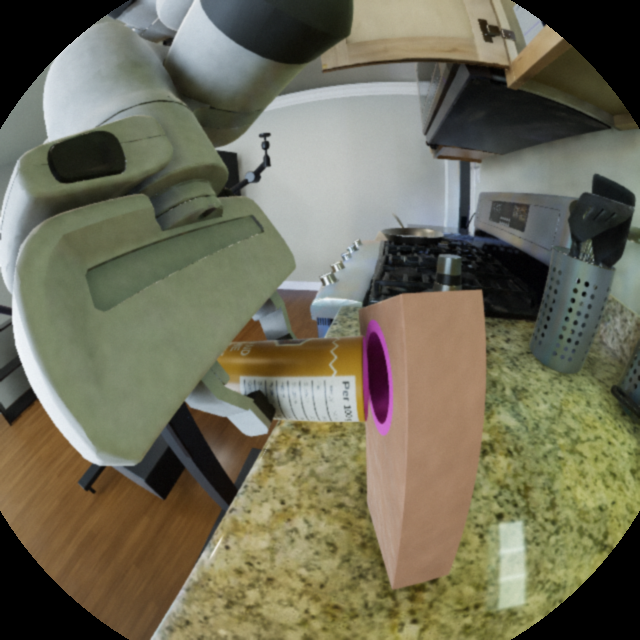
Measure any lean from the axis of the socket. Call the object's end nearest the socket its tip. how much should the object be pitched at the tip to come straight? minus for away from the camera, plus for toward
-13°

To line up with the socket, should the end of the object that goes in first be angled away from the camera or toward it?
away

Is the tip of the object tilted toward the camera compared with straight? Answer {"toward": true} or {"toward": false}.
{"toward": true}

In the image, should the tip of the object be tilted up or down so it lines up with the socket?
up

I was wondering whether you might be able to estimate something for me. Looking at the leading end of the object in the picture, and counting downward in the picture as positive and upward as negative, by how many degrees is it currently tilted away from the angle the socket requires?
+4°
